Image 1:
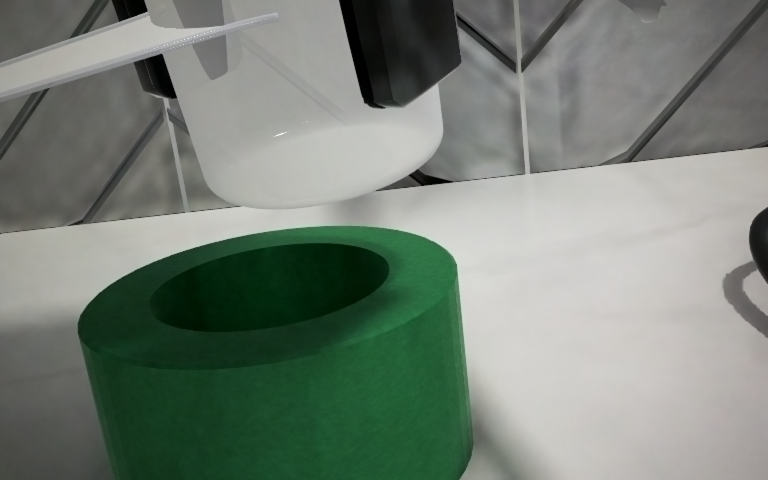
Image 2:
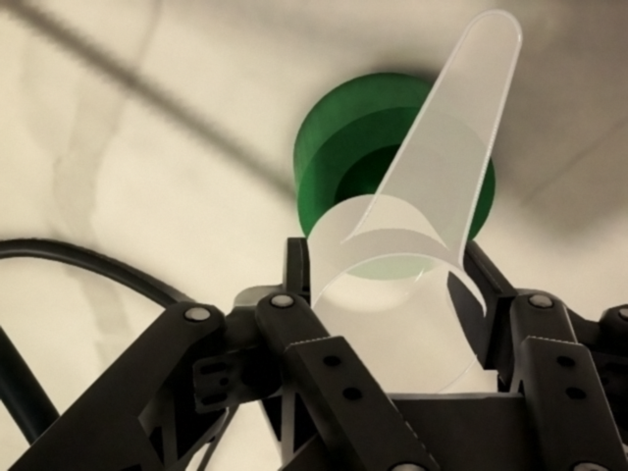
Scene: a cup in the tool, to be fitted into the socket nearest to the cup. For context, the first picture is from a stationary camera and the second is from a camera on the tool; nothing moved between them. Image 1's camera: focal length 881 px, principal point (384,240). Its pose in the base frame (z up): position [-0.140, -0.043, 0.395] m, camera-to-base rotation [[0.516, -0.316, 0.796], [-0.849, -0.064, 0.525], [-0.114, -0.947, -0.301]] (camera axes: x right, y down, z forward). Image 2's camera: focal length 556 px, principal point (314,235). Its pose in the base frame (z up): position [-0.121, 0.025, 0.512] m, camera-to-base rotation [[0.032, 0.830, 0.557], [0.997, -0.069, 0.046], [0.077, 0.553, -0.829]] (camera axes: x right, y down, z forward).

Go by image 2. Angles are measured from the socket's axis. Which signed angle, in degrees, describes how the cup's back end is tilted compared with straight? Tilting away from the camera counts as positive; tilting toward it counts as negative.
-9°

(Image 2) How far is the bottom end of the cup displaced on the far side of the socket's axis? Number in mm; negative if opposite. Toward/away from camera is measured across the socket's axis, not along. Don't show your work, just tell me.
1

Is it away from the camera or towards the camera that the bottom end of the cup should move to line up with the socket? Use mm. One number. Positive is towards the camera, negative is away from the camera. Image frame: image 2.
1
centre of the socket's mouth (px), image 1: (270,282)
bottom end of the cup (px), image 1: (326,162)
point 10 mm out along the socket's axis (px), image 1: (262,233)
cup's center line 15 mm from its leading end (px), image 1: (309,84)
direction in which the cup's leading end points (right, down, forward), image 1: [0.18, 0.88, 0.43]
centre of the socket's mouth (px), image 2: (397,202)
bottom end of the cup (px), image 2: (369,252)
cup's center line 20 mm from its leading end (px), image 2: (378,282)
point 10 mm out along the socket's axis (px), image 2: (402,217)
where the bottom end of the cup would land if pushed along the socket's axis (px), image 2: (359,217)
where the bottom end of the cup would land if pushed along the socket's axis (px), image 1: (343,279)
